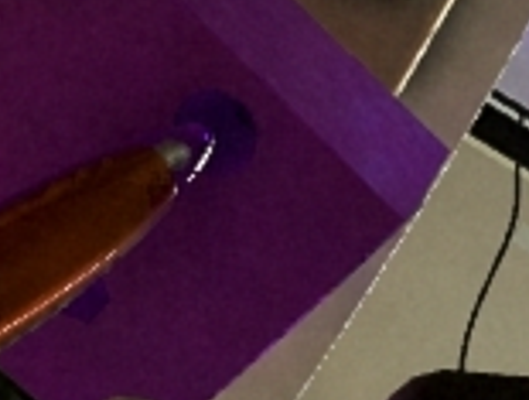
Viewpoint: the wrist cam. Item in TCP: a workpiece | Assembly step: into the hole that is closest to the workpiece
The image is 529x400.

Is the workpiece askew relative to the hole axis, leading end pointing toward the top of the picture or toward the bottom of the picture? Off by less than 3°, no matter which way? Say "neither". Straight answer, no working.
up
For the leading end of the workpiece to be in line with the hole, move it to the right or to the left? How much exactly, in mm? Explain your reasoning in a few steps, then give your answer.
Leading end at (203, 137), hole at (213, 133)
Gap along the axis ≈ 2.1 mm
Pushed straight in, it lands at (209, 133)
Its miss has a component of 4.7 px to the left
Scale that way ≈ 6.84 px/mm
Offset = 4.7 / 6.84 = 0.7 mm
Final answer: right, 0.7 mm
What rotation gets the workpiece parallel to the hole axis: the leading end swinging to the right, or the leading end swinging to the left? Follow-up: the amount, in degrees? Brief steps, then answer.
Leading end at (203, 137)
30 mm back along its center line: (69, 227)
If it were straight, that would be at (97, 204)
The difference has a component of 31.1 px to the left
At about 8.01 px/mm, that's 31.1 / 8.01 = 3.9 mm
Its back end leans asin(3.9 / 30) = 7° that way, so its leading end points to the right
Final answer: left, 7°
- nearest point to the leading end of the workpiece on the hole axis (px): (208, 137)
